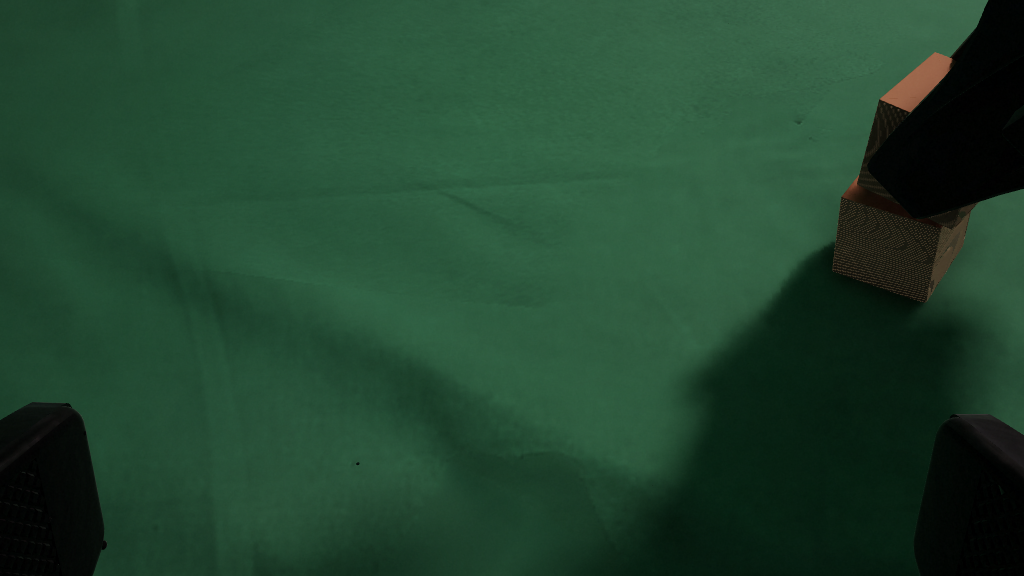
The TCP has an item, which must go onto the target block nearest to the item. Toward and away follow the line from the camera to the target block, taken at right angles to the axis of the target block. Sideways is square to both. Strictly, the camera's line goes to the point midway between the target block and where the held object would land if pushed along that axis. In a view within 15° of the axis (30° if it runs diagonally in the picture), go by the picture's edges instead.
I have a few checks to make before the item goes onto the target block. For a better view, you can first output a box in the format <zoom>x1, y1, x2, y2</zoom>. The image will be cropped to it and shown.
<zoom>754, 60, 1024, 330</zoom>
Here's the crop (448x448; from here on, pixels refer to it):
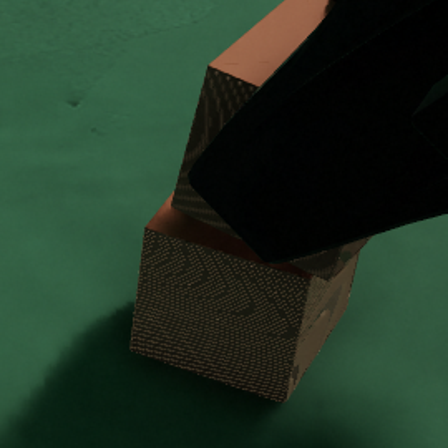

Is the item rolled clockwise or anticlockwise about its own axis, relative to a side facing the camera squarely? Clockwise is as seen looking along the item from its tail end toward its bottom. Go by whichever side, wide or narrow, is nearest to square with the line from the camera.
Clockwise

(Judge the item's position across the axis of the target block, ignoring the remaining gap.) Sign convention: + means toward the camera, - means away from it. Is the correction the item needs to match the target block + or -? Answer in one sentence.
The correction is -.

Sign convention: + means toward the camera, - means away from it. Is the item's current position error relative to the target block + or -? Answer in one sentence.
The error is +.

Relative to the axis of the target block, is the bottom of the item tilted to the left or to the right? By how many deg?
6 degrees left

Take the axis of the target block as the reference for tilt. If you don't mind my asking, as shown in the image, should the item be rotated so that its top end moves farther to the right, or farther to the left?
Its top end should move 6° farther to the left.

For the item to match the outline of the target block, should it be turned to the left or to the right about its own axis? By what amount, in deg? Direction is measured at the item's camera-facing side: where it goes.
7 degrees right

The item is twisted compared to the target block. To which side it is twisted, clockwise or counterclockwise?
Clockwise
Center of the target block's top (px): [260, 205]
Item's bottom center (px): [291, 200]
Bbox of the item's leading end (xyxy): [169, 126, 414, 283]
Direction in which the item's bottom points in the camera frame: [0.04, 0.70, 0.71]
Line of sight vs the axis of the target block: 53 degrees
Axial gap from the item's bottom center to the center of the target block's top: 5 mm
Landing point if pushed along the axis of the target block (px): [287, 221]
